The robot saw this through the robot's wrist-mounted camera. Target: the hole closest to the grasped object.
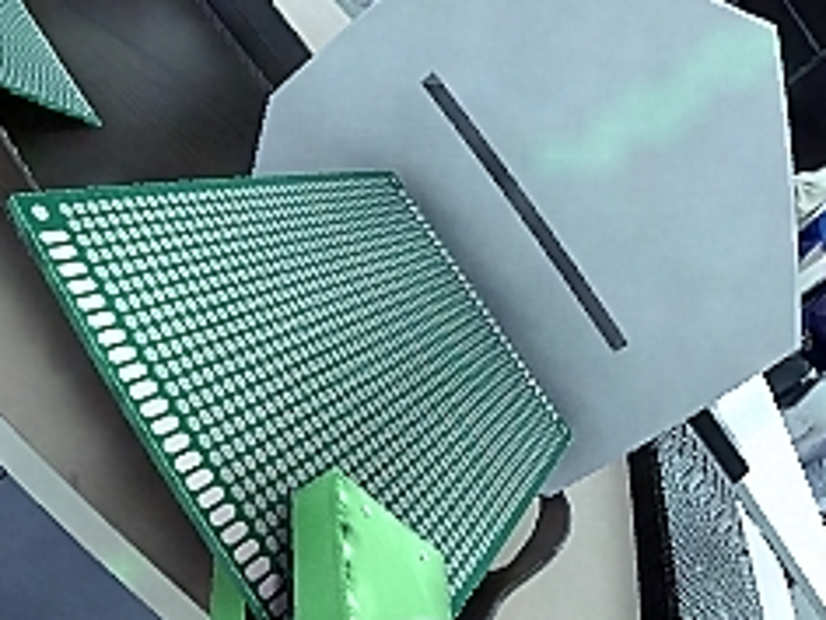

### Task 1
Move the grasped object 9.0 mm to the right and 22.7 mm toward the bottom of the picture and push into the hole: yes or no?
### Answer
No. That move goes the wrong way. Tilt the grasped object's tail end 4 degrees to the right and 2 degrees toward the bottom of the picture, pivoting on its leading end. Move the grasped object 9.0 mm to the right and 22.7 mm toward the top of the picture. Then push it straight in.
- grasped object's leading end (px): [481, 302]
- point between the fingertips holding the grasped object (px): [328, 547]
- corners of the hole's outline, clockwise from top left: [420, 82], [433, 71], [628, 343], [614, 353]
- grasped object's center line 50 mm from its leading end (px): [402, 346]
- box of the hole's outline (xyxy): [420, 71, 628, 353]
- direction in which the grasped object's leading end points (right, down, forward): [0.46, -0.17, 0.87]
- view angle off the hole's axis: 12 degrees
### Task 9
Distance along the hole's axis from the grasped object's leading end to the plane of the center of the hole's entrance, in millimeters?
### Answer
Hard to tell from nearly end-on: probably 0 to 20 mm. A look from the side would help.
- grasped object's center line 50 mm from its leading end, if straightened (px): [417, 358]
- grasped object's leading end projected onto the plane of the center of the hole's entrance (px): [487, 297]
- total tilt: 4 degrees
